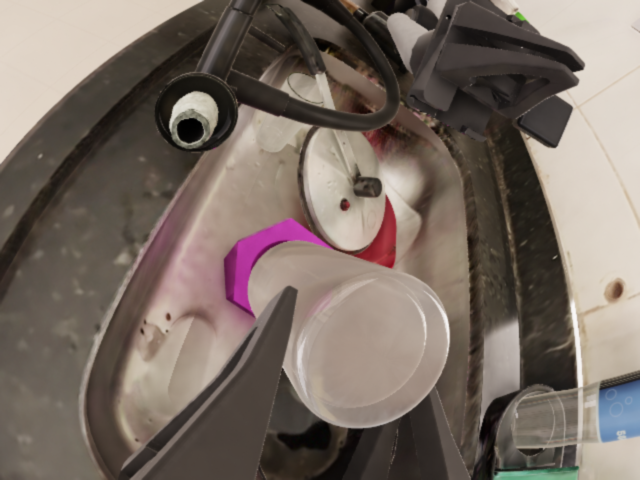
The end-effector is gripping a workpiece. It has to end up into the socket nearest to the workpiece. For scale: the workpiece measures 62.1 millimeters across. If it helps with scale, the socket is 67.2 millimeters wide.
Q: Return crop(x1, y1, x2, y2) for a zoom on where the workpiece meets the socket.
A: crop(190, 160, 470, 440)
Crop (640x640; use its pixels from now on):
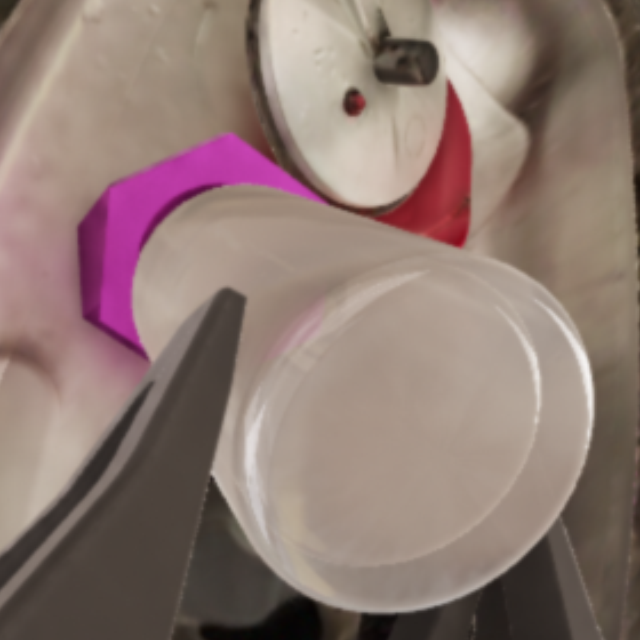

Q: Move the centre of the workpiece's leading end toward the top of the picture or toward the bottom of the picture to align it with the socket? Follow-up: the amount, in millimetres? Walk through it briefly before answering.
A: Leading end at [244, 296], socket at [218, 264]
Gap along the axis ≈ 100.3 mm
Pushed straight in, it lands at [201, 245]
Its miss has a component of 20.4 px toward the top of the picture
Scale that way ≈ 2.4 px/mm
Offset = 20.4 / 2.4 = 8.5 mm
Answer: Down, 8.5 mm

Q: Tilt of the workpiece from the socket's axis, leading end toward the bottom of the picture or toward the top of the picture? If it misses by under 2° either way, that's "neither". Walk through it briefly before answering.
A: Leading end at [244, 296]
50 mm back along its center line: [289, 344]
If it were straight, that would be at [287, 346]
The difference has a component of 1.2 px toward the top of the picture
At about 4.54 px/mm, that's 1.2 / 4.54 = 0.3 mm
Its back end leans asin(0.3 / 50) = 0° that way
Answer: neither

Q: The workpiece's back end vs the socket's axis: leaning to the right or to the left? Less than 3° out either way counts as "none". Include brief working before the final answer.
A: Leading end at [244, 296]
50 mm back along its center line: [289, 344]
If it were straight, that would be at [287, 346]
The difference has a component of 2.0 px to the right
At about 4.65 px/mm, that's 2.0 / 4.65 = 0.4 mm
Its back end leans asin(0.4 / 50) = 0° that way
Answer: none

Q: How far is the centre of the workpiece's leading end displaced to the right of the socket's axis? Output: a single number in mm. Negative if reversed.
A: -7.1

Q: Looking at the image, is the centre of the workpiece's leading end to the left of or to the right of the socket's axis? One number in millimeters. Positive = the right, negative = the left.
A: -7.1
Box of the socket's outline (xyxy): [137, 183, 297, 343]
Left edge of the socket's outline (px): [137, 267]
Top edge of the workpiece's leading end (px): [243, 183]
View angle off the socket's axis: 13°
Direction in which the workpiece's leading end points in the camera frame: [-0.25, -0.05, 0.97]
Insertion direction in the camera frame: [-0.25, -0.06, 0.97]
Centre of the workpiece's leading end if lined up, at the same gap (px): [270, 324]
